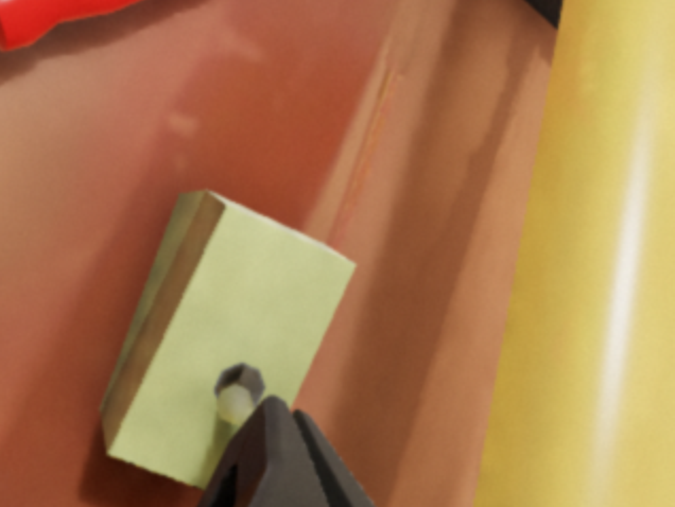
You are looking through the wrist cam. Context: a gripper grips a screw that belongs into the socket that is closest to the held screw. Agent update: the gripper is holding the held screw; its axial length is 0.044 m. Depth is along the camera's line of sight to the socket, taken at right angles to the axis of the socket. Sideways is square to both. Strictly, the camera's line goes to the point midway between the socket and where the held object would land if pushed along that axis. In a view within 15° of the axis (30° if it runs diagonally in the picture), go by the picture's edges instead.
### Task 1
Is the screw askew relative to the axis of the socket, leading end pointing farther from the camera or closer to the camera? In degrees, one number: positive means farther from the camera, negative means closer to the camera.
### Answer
+7

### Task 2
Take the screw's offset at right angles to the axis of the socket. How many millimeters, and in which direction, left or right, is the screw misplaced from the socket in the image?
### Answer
2.6 mm, left

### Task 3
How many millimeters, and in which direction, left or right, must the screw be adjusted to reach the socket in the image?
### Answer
2.6 mm, right

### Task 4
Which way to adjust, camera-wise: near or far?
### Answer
Near.

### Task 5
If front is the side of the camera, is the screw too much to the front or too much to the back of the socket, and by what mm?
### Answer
Too much to the back, 1.5 mm.
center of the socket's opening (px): (239, 388)
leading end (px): (233, 402)
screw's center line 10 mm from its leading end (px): (243, 414)
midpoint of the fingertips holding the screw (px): (270, 427)
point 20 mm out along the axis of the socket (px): (262, 426)
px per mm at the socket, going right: 4.8
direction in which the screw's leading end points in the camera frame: [-0.23, 0.12, 0.96]
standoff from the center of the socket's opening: 0.7 mm
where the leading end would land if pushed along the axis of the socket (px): (232, 401)
